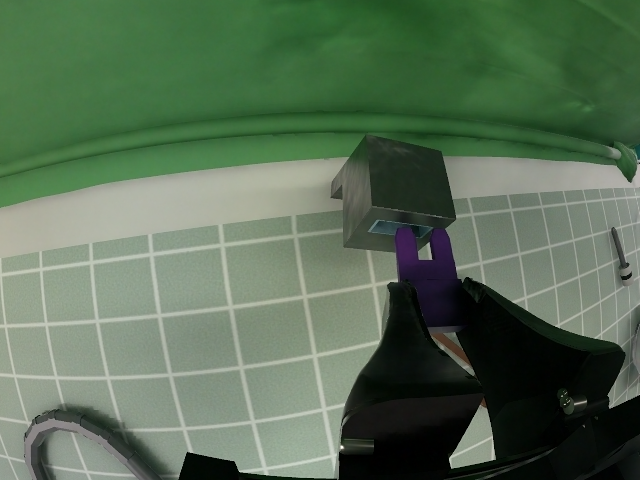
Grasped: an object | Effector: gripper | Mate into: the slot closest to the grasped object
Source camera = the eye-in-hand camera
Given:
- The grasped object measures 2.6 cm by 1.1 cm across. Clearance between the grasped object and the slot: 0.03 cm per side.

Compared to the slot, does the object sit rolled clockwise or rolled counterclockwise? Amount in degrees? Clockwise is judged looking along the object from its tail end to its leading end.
Counterclockwise, 12°
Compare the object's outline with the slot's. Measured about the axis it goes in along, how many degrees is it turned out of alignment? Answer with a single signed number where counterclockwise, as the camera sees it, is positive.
+12 degrees
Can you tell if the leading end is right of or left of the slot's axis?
Right
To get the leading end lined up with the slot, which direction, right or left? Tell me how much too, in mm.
Left, 9.4 mm
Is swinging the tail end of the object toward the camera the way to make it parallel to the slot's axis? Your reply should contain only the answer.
No
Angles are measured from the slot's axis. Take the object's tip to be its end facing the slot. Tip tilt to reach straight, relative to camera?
6° toward the camera.
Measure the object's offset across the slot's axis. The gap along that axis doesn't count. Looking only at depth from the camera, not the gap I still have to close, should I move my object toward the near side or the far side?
Toward the far side.
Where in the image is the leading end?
[421, 229]
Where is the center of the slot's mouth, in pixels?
[400, 229]
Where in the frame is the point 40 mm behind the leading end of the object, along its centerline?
[432, 313]
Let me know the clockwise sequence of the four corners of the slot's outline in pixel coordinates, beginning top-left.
[379, 220], [431, 227], [419, 237], [370, 231]
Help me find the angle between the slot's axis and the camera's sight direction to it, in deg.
64°
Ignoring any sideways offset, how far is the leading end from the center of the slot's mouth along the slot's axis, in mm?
2.2 mm
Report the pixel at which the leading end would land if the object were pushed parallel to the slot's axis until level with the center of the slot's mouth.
[420, 225]
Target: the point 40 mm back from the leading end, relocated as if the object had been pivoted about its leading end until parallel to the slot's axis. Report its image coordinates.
[429, 316]
